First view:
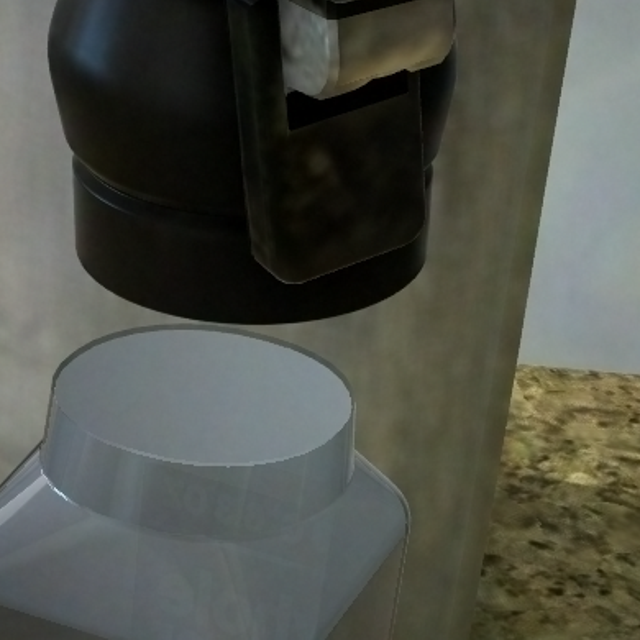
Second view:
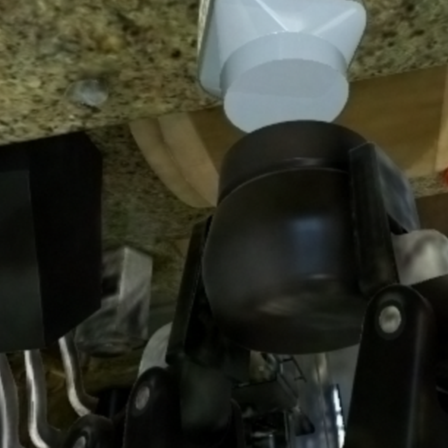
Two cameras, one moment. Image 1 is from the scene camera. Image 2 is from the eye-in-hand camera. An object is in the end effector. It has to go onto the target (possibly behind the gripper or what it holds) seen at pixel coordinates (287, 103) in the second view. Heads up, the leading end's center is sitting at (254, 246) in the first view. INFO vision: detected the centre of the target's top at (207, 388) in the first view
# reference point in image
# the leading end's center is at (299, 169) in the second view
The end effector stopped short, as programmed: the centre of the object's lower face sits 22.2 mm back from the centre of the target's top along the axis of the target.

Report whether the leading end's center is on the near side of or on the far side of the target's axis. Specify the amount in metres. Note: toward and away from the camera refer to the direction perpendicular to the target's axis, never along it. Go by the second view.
0.0045 m to the far side
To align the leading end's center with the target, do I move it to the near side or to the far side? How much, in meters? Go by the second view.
0.0045 m to the near side
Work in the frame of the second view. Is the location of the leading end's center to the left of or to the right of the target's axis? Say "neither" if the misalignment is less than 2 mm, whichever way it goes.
neither
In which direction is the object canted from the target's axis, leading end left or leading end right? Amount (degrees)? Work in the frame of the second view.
3 degrees right
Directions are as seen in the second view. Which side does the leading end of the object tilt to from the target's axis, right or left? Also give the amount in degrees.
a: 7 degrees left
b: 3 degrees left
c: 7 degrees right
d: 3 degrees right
d
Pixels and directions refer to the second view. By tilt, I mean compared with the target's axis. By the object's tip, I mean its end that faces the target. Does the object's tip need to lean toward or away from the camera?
It needs to lean toward the camera.
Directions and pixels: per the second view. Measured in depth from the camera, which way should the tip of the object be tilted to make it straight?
Toward the camera
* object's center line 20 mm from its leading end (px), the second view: (304, 232)
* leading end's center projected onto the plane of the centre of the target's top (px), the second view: (290, 111)
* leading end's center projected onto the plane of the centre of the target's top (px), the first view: (239, 389)
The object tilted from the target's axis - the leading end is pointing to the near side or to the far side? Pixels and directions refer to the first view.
far side
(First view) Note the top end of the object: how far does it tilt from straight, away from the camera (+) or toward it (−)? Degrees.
-3°
